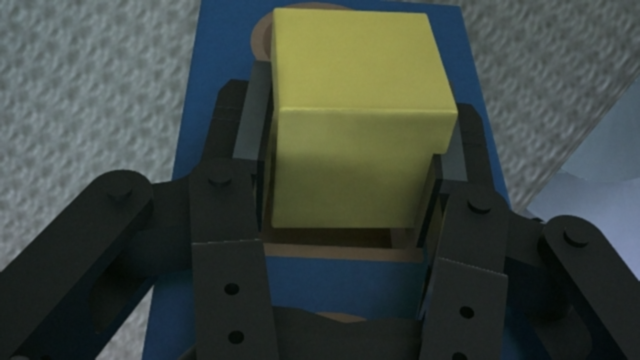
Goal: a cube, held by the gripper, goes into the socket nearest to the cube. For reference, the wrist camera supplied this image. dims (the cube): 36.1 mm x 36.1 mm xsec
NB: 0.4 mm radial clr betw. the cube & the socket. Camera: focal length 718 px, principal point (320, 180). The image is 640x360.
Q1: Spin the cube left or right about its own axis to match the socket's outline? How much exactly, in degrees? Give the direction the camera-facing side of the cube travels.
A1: 3° left
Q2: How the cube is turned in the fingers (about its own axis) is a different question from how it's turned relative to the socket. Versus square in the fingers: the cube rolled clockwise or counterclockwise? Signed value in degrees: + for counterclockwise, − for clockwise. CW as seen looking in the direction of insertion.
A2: 8
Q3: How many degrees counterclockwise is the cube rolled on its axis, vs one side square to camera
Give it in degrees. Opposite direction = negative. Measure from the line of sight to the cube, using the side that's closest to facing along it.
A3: 12
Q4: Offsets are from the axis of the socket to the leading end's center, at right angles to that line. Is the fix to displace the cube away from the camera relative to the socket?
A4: No
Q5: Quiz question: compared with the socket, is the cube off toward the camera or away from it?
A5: Away from it
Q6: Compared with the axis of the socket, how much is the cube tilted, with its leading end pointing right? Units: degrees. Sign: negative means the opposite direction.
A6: 0
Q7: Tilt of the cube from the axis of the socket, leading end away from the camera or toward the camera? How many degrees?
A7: 2° toward
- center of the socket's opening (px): (327, 186)
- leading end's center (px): (341, 173)
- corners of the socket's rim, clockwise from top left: (256, 131), (393, 139), (407, 249), (249, 242)
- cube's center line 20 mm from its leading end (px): (350, 113)
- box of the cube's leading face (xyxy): [266, 124, 424, 229]
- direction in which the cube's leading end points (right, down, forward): [-0.09, 0.69, 0.72]
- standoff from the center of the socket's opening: 3 mm
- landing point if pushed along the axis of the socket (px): (339, 180)
